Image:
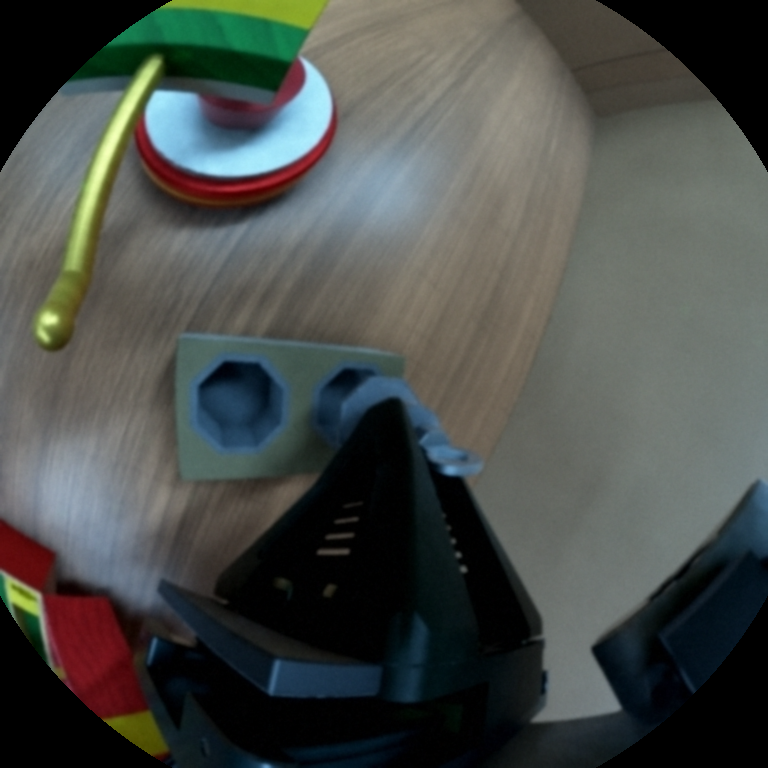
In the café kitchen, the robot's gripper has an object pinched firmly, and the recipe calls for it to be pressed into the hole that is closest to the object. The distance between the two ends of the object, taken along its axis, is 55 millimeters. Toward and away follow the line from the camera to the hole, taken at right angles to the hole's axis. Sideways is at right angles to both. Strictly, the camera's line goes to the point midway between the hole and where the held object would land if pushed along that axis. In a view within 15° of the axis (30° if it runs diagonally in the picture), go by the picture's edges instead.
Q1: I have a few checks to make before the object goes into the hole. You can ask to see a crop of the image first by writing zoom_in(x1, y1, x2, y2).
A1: zoom_in(280, 270, 550, 540)
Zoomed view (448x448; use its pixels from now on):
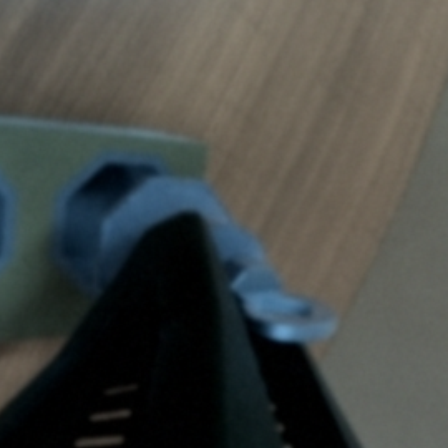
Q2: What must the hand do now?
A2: Swing the object's back end 5.5° away from the viewer, pivoting on its leading end. Shift the object 2.3 mm away from the viewer. Then slide it straight in.
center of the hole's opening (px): [122, 226]
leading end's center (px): [164, 251]
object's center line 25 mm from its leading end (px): [219, 281]
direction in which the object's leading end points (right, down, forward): [-0.48, -0.14, 0.87]
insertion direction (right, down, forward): [-0.53, -0.20, 0.82]
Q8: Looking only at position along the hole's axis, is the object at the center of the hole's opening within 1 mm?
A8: no
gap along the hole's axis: 26.8 mm
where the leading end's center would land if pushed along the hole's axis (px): [116, 223]
